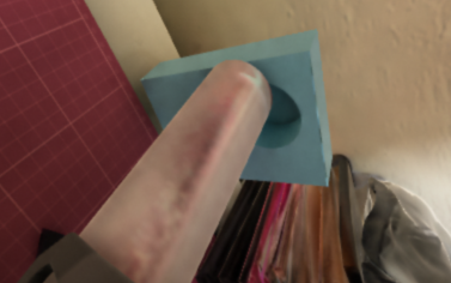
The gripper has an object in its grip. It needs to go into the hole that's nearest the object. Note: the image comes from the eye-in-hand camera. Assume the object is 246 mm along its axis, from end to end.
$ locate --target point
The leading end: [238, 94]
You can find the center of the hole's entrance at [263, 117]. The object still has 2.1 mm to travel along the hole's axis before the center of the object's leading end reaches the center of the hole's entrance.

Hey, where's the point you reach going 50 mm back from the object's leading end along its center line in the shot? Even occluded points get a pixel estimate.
[205, 148]
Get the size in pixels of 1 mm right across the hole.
1.7
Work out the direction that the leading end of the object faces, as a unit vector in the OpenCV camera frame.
[0.49, -0.60, 0.63]
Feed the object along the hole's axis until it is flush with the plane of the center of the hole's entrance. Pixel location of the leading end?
[239, 92]
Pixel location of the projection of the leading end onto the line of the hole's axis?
[262, 119]
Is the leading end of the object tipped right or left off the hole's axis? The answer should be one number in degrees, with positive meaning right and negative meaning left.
1
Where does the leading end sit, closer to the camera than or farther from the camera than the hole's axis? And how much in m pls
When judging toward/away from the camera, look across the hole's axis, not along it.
closer, 0.009 m
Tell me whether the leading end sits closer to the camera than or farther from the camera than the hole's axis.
closer
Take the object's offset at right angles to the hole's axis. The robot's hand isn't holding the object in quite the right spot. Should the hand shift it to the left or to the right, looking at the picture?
It should shift it to the right.
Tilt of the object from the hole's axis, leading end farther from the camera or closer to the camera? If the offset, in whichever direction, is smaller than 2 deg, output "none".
none
